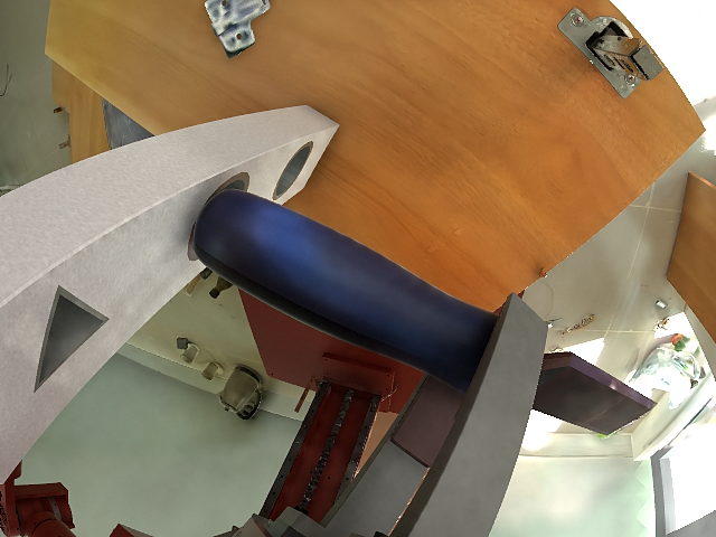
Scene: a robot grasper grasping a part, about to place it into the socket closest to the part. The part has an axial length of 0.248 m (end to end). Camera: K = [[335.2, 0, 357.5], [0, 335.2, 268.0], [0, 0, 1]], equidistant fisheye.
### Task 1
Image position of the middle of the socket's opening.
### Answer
(219, 217)

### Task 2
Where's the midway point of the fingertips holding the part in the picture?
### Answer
(491, 337)

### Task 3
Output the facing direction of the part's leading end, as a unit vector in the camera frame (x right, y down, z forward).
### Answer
[-0.89, -0.44, -0.11]

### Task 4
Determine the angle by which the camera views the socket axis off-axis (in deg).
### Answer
70.8°

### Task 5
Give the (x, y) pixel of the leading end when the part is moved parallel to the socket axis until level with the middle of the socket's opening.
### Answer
(200, 215)

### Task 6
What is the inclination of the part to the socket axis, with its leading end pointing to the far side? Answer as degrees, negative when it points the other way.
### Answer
-0.3

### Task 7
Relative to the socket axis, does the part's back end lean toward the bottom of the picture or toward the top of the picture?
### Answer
Up

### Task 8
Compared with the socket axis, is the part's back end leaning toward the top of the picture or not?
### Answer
Yes

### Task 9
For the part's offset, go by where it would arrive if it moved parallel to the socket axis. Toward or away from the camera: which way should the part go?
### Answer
Away from the camera

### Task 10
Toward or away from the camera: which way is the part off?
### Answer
Toward the camera
